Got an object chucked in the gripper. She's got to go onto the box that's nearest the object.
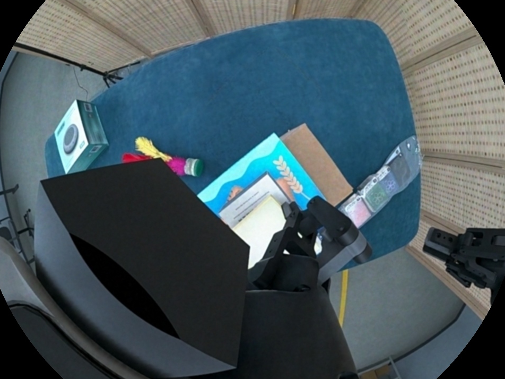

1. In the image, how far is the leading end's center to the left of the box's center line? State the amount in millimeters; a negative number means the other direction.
5.8
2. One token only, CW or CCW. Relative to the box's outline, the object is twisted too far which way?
CCW
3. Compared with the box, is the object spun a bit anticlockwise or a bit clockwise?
anticlockwise
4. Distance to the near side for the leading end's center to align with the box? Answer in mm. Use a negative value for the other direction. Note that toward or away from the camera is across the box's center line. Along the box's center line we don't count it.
6.4
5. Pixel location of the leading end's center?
(270,239)
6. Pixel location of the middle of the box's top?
(275,233)
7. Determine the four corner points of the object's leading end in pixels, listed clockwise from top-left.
(222,236), (270,193), (316,240), (269,276)
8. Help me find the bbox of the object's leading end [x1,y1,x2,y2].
[222, 193, 316, 276]
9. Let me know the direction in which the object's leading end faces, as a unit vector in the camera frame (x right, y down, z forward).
[0.05, -0.18, 0.98]
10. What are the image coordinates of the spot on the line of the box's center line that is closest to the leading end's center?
(275,233)
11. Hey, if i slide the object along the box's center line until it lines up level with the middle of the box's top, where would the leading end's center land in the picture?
(270,238)
